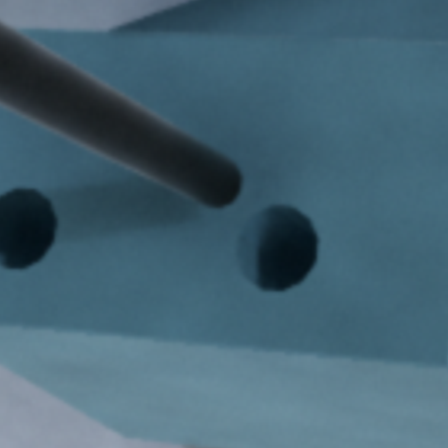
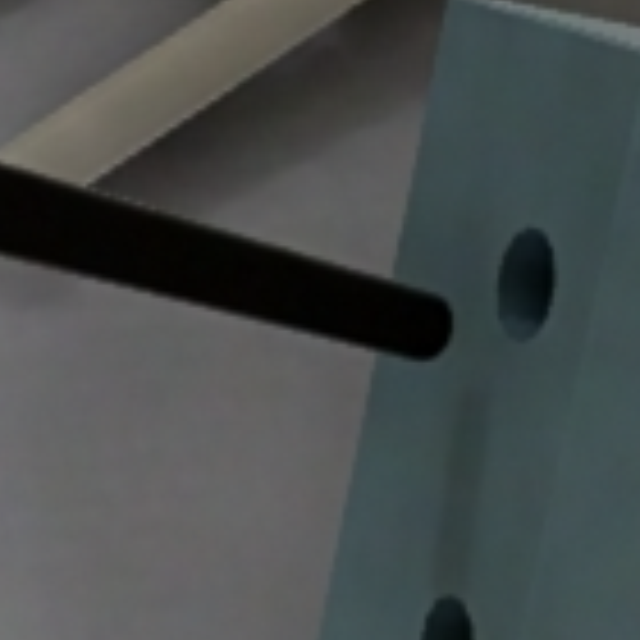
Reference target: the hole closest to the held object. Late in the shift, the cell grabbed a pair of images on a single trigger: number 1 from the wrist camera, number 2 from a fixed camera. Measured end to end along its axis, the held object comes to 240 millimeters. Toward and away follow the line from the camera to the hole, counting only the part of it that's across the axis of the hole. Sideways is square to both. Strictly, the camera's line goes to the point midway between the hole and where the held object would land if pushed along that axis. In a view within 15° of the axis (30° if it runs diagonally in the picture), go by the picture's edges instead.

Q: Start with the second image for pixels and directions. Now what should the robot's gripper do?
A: Tilt the held object's tail end 7° down in the image and 9° farther from the camera, pivoting on its leading end. Shift the held object 4 mm up in the image and 5 mm closer to the camera. Then push it straight in.
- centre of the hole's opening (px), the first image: (276, 248)
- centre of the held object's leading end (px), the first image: (219, 182)
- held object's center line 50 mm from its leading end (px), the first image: (4, 66)
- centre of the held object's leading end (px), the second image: (437, 330)
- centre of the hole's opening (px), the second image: (525, 284)
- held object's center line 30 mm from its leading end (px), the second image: (18, 214)
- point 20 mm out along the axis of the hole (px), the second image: (228, 246)
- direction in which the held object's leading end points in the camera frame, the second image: [0.73, 0.18, 0.66]
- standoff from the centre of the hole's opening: 3 mm
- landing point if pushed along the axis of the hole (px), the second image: (480, 335)
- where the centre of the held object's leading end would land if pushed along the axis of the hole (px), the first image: (235, 194)
